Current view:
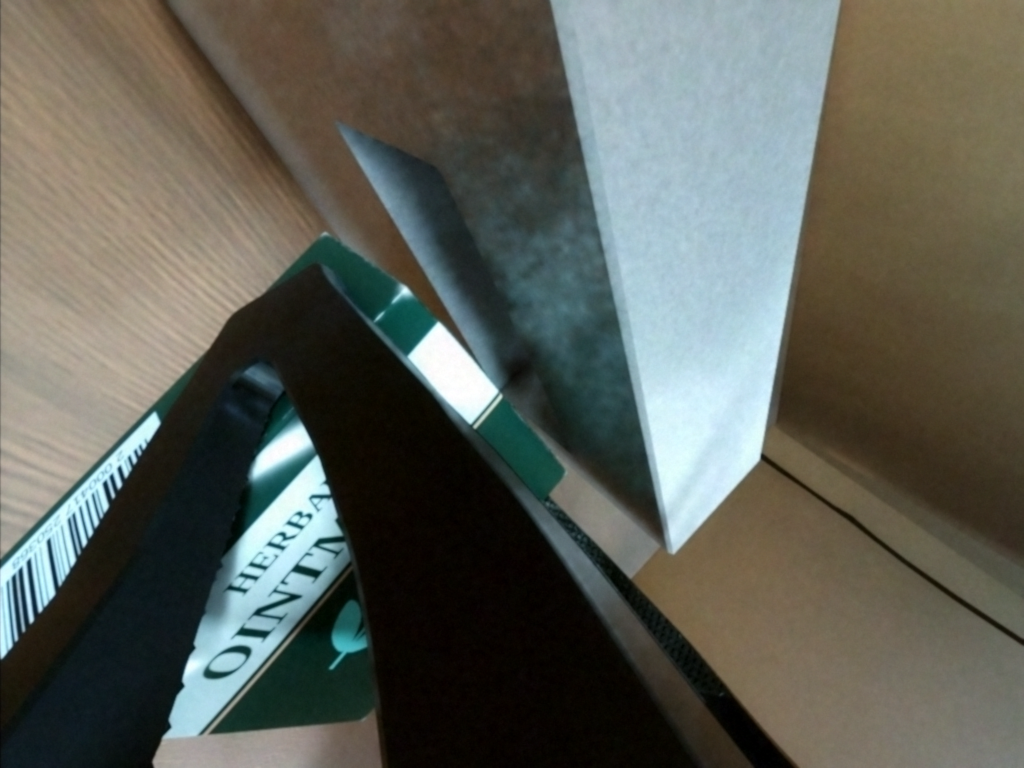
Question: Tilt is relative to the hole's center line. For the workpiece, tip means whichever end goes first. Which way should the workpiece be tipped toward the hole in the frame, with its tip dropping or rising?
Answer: dropping
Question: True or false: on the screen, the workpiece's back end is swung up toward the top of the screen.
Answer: False
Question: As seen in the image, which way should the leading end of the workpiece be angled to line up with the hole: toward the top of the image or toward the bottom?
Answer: bottom
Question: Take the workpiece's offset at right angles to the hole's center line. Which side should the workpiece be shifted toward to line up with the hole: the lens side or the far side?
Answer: the lens side
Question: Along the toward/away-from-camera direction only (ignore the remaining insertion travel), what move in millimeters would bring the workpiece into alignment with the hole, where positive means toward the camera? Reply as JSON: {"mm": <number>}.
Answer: {"mm": 2.5}
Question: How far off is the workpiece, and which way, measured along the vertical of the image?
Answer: 5.8 mm toward the bottom
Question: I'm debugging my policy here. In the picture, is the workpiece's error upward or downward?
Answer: Downward
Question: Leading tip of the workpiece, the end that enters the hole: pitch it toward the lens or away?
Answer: Away
